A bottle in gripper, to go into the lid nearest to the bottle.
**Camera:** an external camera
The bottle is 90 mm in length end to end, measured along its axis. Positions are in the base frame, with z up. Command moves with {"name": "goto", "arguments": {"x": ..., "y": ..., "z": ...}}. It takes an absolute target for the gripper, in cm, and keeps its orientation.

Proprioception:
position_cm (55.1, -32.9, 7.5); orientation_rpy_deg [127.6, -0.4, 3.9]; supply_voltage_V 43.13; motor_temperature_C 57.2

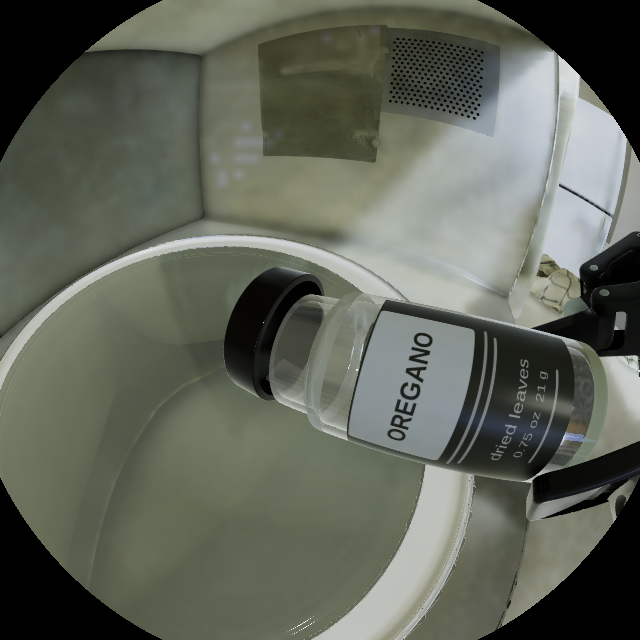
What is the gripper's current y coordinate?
-32.9
